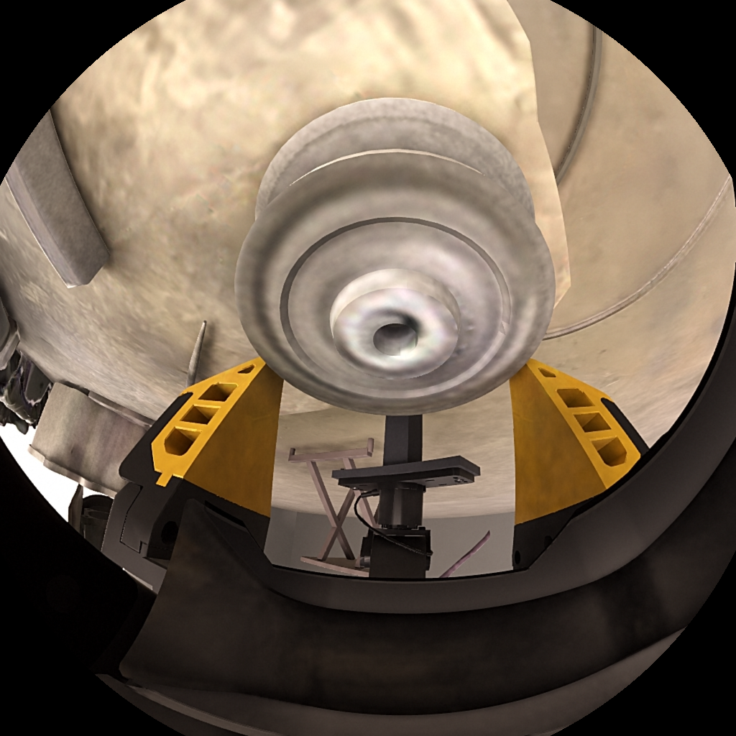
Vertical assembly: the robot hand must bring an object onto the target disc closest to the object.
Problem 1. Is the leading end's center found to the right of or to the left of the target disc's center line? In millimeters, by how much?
right, 0.7 mm
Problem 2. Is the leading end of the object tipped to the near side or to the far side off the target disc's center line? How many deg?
far side, 8°
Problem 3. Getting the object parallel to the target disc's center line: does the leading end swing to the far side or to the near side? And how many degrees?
near side, 8°
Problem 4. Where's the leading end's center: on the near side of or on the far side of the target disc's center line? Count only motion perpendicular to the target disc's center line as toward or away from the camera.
far side
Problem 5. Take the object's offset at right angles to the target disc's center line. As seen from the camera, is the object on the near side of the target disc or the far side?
far
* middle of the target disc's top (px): x=394, y=249
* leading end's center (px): x=395, y=311
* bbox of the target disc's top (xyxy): [261, 110, 529, 336]
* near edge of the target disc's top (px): x=394, y=109
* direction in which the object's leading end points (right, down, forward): [0.07, -0.76, 0.65]
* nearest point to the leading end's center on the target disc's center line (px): x=393, y=287
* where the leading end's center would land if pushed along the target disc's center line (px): x=396, y=273
